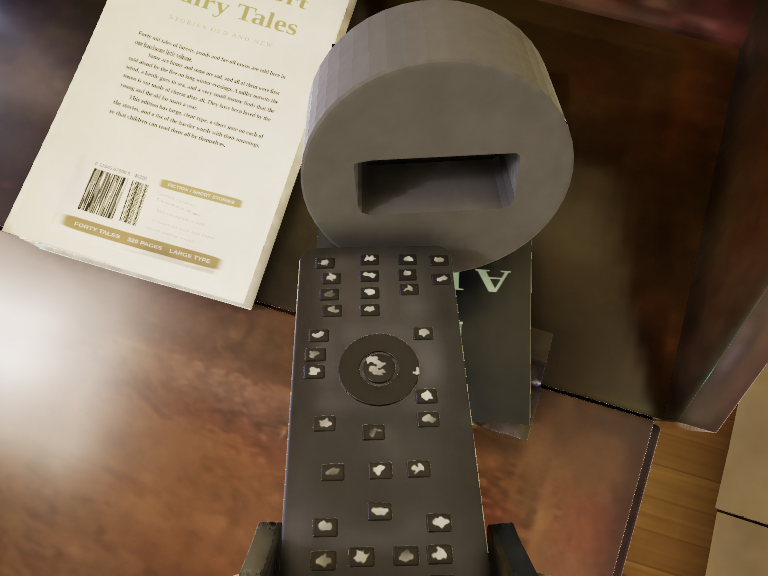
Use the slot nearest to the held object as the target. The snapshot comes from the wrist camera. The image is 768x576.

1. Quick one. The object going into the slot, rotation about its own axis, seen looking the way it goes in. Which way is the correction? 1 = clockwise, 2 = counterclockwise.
2
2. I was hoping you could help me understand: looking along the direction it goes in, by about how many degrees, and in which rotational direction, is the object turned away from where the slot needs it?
3° clockwise
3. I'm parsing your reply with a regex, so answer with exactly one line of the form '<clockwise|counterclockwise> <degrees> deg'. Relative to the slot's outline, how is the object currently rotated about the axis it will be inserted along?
clockwise 3 deg
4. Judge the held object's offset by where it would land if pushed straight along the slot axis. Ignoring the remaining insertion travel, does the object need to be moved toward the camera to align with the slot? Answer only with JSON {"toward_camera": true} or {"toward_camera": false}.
{"toward_camera": true}
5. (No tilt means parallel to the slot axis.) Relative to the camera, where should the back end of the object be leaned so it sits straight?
Toward the camera
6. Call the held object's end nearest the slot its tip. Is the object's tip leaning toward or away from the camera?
It's leaning toward the camera.
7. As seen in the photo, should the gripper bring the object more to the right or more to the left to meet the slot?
It should bring it more to the right.
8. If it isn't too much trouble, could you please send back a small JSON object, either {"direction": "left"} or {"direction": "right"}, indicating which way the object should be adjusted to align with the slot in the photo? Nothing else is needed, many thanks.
{"direction": "right"}
